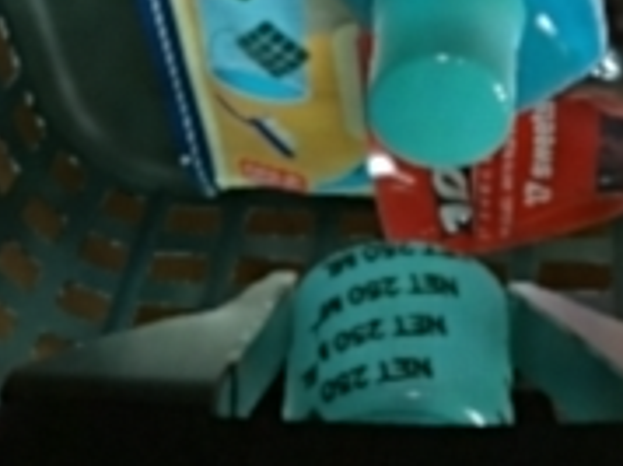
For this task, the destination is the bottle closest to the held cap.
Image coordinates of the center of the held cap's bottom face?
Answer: x=399, y=309

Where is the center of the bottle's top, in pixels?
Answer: x=439, y=116

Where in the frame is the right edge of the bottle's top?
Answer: x=512, y=123

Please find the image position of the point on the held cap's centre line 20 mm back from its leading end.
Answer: x=398, y=414

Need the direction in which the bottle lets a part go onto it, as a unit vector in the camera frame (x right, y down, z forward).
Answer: [0.18, -0.57, 0.80]

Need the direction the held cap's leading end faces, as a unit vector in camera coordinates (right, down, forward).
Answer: [0.09, -0.56, 0.82]

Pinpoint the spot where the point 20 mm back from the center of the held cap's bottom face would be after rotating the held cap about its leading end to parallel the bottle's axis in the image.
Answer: x=384, y=415

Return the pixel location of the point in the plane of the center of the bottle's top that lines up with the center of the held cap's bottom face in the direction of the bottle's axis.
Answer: x=415, y=188

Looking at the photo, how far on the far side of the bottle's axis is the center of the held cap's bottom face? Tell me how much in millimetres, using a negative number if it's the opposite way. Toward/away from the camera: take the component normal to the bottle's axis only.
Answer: 16.6

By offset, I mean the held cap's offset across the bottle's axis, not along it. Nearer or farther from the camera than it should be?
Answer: farther

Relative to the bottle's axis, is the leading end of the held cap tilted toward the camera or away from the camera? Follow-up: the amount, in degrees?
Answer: away, 1 deg

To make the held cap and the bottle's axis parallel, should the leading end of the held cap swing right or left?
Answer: right

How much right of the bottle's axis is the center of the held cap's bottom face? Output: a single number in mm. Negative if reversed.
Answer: -2.7

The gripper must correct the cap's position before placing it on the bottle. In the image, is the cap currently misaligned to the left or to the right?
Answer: To the left

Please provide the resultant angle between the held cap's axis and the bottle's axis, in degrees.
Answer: 5 deg
